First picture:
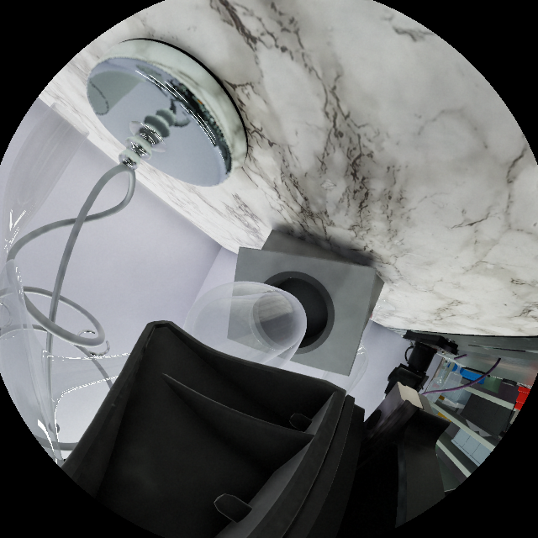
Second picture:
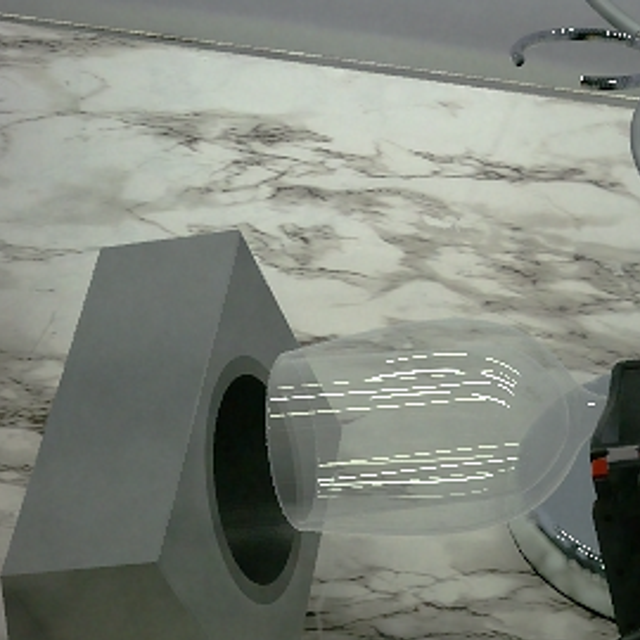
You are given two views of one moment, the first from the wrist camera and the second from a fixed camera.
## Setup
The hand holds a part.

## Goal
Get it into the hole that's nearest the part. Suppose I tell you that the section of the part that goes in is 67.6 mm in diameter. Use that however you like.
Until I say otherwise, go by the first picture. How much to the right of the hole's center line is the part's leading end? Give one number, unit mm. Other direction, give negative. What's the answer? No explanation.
-10.4
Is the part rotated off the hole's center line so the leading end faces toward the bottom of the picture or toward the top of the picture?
down
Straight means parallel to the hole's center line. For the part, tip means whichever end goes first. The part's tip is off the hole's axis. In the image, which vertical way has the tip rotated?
Down
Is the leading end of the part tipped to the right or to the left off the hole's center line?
right
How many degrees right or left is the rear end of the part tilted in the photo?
2.5° left.
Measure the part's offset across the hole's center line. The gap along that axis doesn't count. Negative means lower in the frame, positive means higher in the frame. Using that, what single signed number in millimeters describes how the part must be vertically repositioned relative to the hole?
+4.6 mm
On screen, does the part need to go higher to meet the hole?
Yes
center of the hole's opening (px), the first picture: (291, 314)
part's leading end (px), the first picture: (275, 321)
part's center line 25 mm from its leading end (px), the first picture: (263, 325)
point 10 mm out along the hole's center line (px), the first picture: (287, 316)
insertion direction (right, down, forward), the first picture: [0.40, 0.01, 0.92]
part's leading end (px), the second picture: (292, 441)
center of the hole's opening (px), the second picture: (256, 479)
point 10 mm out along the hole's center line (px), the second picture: (284, 476)
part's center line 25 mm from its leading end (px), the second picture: (365, 434)
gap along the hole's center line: 13.3 mm
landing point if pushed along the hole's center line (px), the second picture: (254, 445)
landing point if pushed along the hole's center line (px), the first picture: (280, 318)
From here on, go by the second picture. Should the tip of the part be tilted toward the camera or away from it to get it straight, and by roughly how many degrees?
Away from the camera, 5.5°
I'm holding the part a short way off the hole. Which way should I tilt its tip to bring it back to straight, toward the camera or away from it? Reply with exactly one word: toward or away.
away
